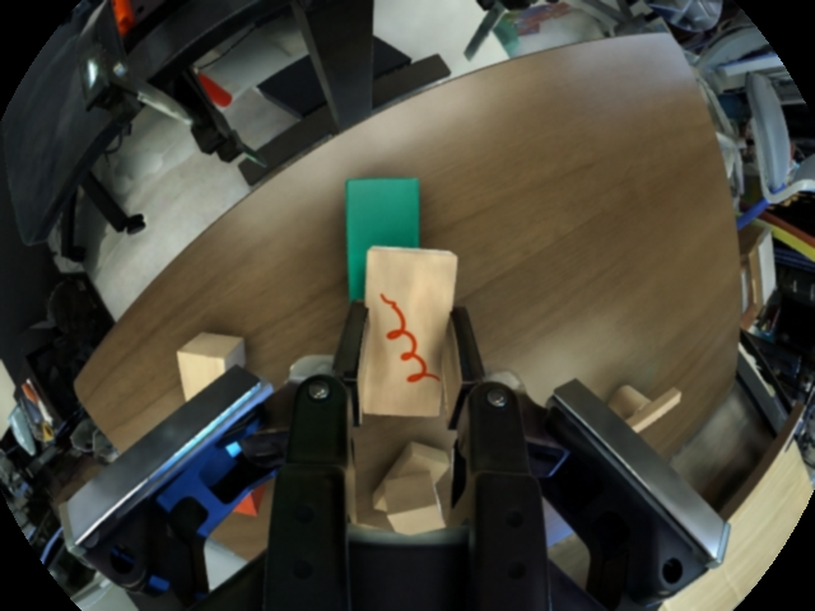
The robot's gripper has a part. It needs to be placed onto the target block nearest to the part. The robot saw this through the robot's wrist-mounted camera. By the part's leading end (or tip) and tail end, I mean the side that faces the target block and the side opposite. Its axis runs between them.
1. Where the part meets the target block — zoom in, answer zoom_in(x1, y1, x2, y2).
zoom_in(200, 100, 680, 580)
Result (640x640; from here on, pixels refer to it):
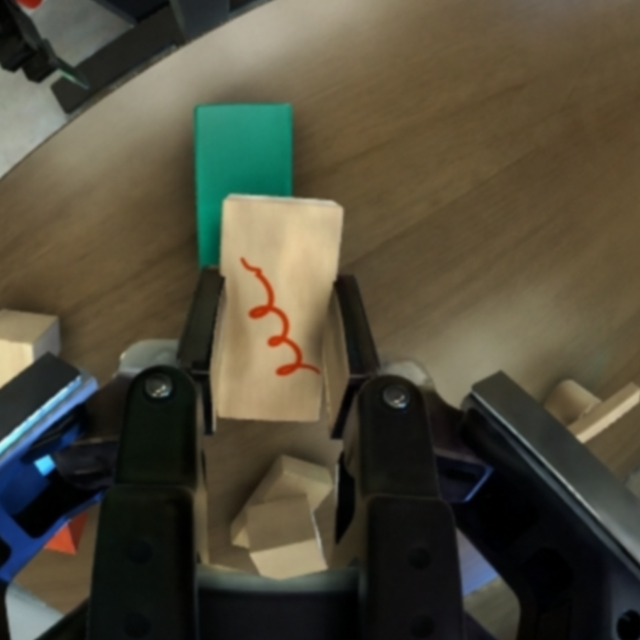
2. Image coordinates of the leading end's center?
(273, 303)
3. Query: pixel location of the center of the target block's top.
(244, 199)
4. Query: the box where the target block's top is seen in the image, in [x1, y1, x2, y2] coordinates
[193, 102, 293, 295]
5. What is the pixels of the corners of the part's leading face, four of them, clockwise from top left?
(227, 193), (334, 200), (312, 394), (221, 390)
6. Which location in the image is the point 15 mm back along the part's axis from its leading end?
(274, 323)
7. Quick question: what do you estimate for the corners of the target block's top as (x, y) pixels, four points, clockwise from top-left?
(193, 103), (293, 102), (293, 291), (200, 295)
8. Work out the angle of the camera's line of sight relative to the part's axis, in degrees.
20°
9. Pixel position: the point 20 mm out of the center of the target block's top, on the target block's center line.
(247, 206)
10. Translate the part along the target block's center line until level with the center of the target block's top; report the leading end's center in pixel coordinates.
(268, 285)
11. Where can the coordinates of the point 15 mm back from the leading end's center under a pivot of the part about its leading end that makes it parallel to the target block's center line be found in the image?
(280, 323)
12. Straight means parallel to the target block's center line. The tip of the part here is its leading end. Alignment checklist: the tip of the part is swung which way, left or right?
right
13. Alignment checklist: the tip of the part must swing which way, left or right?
left
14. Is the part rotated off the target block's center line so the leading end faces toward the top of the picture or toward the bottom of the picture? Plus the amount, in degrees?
0°
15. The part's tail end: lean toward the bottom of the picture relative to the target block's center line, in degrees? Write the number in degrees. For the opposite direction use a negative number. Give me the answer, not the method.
0
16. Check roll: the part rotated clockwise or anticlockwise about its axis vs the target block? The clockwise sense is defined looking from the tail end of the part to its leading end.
clockwise
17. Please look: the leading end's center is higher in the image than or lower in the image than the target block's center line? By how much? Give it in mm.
lower, 28 mm
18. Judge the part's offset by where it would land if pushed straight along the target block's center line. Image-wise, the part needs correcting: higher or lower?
Higher
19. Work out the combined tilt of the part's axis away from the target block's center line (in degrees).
5°
